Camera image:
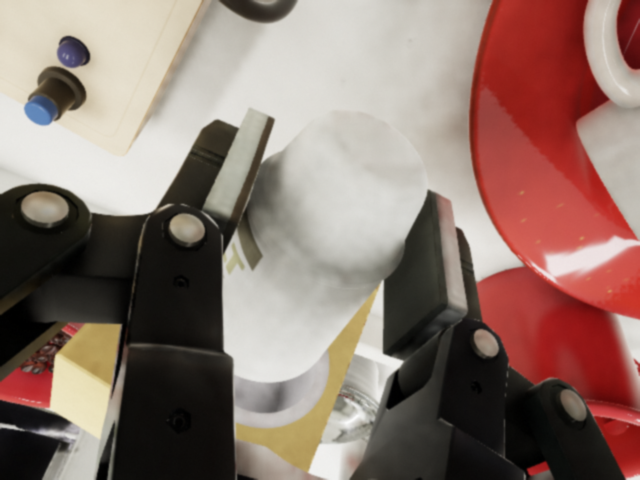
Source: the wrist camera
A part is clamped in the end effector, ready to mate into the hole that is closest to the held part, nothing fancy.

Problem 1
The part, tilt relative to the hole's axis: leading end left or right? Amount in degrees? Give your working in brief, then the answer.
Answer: Leading end at (261, 310)
50 mm back along its center line: (334, 208)
If it were straight, that would be at (335, 209)
The difference has a component of 1.3 px left
At about 4.05 px/mm, that's 1.3 / 4.05 = 0.3 mm
Its back end leans asin(0.3 / 50) = 0° that way
Answer: 0°
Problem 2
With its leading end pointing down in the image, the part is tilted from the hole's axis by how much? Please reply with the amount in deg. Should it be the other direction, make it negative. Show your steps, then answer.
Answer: Leading end at (261, 310)
50 mm back along its center line: (334, 208)
If it were straight, that would be at (335, 209)
The difference has a component of 1.4 px up in the image
At about 3.17 px/mm, that's 1.4 / 3.17 = 0.4 mm
Its back end leans asin(0.4 / 50) = 0° that way
Answer: 0
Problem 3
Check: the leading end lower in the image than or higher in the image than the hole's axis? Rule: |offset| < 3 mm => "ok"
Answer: Lower
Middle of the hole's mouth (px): (261, 349)
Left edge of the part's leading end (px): (186, 293)
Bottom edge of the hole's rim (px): (255, 412)
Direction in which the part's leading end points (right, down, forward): [-0.43, 0.58, 0.70]
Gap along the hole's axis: 33.2 mm
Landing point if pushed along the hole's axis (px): (228, 354)
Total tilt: 1°
